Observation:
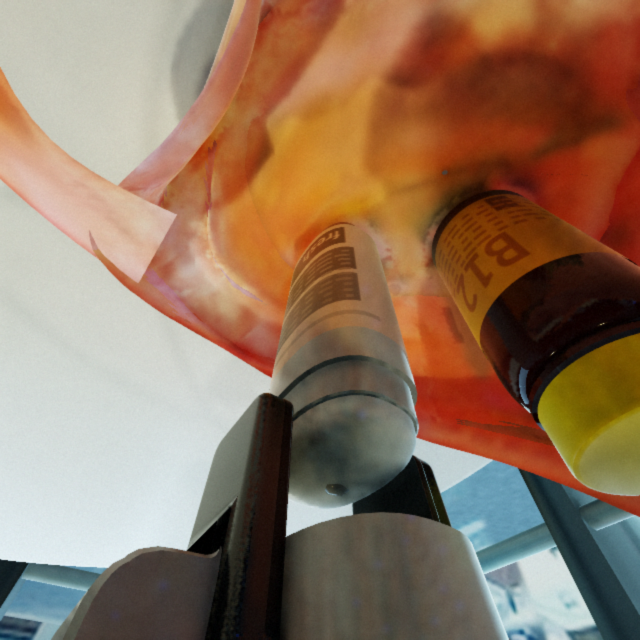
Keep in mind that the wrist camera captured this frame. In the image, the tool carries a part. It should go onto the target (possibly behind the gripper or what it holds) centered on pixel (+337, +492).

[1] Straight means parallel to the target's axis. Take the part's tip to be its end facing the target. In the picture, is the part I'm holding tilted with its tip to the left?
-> Yes

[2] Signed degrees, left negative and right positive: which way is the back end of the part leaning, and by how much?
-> +4°

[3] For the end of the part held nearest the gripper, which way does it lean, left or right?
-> right

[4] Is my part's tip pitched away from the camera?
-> Yes.

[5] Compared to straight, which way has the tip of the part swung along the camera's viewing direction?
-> Away from the camera

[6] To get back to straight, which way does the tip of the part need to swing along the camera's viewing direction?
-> Toward the camera

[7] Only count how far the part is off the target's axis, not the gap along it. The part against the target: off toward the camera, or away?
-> toward the camera

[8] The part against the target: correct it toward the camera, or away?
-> away

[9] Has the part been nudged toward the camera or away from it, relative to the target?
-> Toward it
